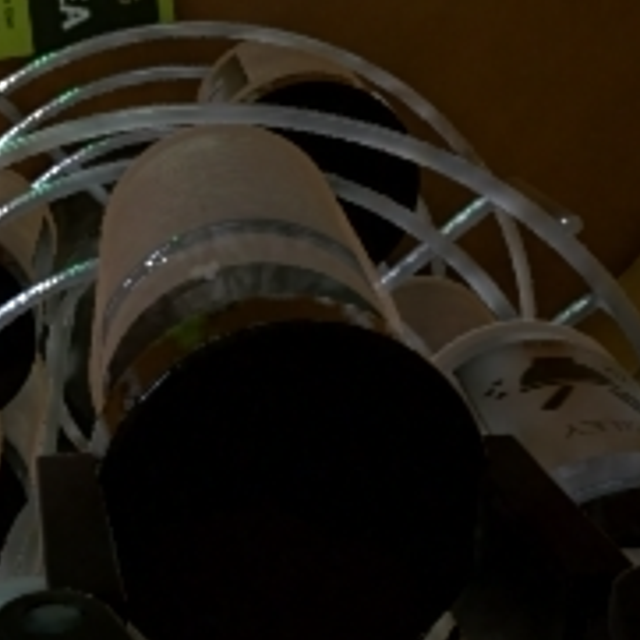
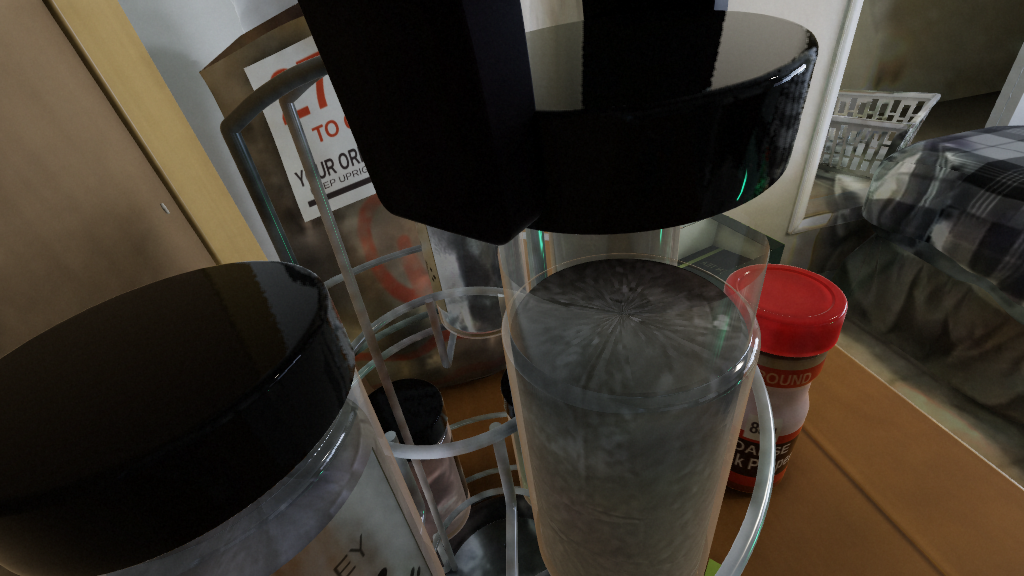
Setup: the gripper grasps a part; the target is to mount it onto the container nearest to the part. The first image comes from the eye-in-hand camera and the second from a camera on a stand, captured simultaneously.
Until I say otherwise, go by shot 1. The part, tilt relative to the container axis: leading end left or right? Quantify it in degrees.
left, 6°
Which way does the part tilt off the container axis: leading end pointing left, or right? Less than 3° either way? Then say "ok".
left
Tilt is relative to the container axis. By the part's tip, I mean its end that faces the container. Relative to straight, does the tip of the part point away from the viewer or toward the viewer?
away
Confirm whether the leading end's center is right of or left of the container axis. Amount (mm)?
right, 1 mm
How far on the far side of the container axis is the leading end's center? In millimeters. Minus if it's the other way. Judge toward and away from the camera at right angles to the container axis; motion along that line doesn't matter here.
3
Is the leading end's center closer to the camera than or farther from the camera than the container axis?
farther
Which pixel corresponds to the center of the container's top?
[247, 376]
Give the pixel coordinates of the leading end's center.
[272, 477]
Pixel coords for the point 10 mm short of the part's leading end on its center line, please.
[289, 509]
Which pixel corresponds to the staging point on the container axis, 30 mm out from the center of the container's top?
[264, 464]
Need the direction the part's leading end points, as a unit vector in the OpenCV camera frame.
[-0.02, -0.36, 0.93]
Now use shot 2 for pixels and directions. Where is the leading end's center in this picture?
[606, 147]
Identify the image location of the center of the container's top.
[622, 310]
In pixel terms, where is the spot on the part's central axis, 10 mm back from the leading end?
[605, 70]
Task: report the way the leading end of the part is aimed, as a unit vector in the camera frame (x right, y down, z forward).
[0.14, 0.76, 0.63]
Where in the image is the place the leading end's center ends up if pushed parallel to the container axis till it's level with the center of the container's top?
[606, 309]
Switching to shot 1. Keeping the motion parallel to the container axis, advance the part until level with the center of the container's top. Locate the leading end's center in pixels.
[254, 393]
